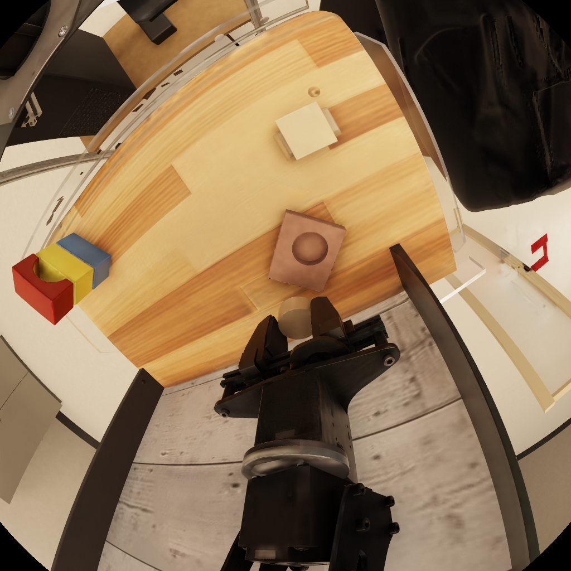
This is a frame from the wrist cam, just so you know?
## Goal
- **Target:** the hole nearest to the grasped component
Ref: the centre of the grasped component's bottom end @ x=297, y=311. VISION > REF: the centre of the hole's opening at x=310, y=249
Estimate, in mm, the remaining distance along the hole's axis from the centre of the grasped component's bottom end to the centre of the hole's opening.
33.9 mm

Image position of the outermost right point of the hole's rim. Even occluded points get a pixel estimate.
x=328, y=248

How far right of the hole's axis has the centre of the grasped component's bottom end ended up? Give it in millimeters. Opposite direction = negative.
-10.8

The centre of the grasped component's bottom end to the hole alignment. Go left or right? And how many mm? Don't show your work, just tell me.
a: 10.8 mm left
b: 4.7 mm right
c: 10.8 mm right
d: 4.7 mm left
c

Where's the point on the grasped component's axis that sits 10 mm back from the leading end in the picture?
x=298, y=320

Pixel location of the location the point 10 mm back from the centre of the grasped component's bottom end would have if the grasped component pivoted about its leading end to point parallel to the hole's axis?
x=297, y=320

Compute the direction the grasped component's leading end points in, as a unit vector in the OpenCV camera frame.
[-0.01, -0.51, 0.86]

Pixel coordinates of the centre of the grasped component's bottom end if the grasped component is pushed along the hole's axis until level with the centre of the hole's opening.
x=297, y=287

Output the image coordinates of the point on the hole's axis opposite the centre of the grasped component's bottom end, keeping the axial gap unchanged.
x=312, y=268

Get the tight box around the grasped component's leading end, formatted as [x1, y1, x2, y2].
[278, 296, 316, 326]

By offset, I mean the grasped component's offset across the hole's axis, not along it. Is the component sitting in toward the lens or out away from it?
out

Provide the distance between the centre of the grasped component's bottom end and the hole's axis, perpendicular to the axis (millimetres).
35.3 mm
